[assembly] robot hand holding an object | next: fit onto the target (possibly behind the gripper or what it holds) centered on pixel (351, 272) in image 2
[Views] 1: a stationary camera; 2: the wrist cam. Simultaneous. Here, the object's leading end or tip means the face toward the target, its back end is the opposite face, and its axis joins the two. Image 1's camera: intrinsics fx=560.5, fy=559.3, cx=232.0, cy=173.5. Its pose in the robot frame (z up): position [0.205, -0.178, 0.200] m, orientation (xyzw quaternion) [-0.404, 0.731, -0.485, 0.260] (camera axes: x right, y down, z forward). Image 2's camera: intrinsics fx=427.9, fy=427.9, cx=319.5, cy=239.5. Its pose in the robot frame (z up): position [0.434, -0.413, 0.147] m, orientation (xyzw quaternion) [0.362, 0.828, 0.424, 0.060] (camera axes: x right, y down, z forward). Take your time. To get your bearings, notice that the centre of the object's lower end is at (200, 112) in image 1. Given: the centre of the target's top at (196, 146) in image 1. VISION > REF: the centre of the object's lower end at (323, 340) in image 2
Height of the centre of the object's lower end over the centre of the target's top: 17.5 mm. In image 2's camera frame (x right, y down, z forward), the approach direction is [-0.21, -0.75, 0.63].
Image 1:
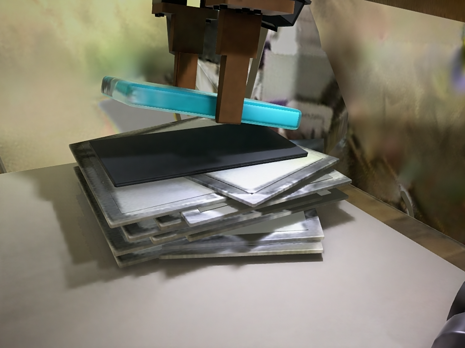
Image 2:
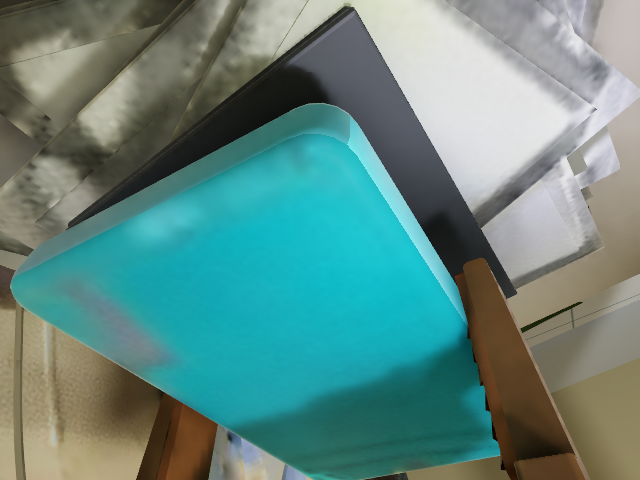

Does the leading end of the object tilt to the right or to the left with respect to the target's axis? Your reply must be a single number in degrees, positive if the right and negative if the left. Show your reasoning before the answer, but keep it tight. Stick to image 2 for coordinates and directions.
Leading end at (323, 340)
10 mm back along its center line: (321, 379)
If it were straight, that would be at (333, 381)
The difference has a component of 10.7 px to the left
At about 4.58 px/mm, that's 10.7 / 4.58 = 2.3 mm
Its back end leans asin(2.3 / 10) = 13° that way, so its leading end points to the right
Final answer: +13
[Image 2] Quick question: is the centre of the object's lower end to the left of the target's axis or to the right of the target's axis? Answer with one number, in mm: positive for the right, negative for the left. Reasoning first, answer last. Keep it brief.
Leading end at (323, 340), target at (351, 272)
Gap along the axis ≈ 17.5 mm
Pushed straight on, it lands at (309, 280)
Its miss has a component of 43.0 px to the left
Scale that way ≈ 3.82 px/mm
Offset = 43.0 / 3.82 = 11.3 mm
Final answer: -11.3
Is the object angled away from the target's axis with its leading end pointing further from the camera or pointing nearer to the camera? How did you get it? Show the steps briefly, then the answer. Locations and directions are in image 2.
Leading end at (323, 340)
10 mm back along its center line: (321, 379)
If it were straight, that would be at (333, 381)
The difference has a component of 2.9 px nearer to the camera
At about 1.78 px/mm, that's 2.9 / 1.78 = 1.6 mm
Its back end leans asin(1.6 / 10) = 9° that way, so its leading end points further from the camera
Final answer: further
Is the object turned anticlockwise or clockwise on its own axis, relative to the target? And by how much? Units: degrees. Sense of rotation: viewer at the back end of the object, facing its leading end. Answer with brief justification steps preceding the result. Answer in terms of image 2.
Across its leading end, its midline runs from (214, 375) to (466, 293)
Matched to the target, that would run from (216, 376) to (465, 292)
So it's rolled about 1° clockwise
Final answer: 1° clockwise
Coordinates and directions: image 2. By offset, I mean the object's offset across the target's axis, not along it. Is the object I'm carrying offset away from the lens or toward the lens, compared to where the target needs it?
It's offset toward the lens.
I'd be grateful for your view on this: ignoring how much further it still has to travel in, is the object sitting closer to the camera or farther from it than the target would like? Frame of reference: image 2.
closer
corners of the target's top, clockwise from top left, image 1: (87, 140), (257, 119), (309, 152), (114, 183)
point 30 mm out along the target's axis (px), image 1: (195, 97)
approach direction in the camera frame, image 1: [-0.01, 0.92, 0.39]
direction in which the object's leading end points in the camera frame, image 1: [-0.17, 0.97, 0.16]
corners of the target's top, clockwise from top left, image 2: (59, 235), (356, 4), (519, 294), (349, 373)
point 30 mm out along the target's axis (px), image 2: (386, 381)
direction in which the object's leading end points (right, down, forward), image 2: [0.05, -0.68, 0.73]
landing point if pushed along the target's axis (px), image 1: (200, 139)
